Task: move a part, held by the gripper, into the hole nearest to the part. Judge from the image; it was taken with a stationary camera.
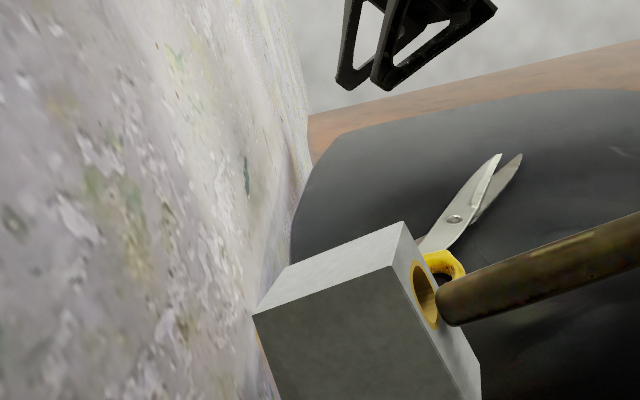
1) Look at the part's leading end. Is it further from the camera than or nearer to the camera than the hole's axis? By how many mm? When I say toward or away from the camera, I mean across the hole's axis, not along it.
3.0 mm further
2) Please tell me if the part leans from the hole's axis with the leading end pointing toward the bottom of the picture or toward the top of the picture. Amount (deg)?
2.2° down
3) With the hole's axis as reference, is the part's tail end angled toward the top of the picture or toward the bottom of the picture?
up
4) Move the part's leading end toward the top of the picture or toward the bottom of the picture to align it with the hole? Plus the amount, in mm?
5.1 mm up
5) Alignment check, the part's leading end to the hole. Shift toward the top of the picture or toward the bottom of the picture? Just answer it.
up
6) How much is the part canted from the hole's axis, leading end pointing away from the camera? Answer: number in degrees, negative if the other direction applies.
2.6
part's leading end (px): [441, 308]
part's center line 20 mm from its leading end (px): [512, 283]
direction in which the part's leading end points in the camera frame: [-0.80, 0.42, 0.43]
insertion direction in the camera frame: [-0.83, 0.38, 0.40]
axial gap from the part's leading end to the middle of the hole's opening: 1.8 mm
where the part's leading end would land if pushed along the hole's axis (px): [434, 310]
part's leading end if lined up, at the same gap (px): [431, 291]
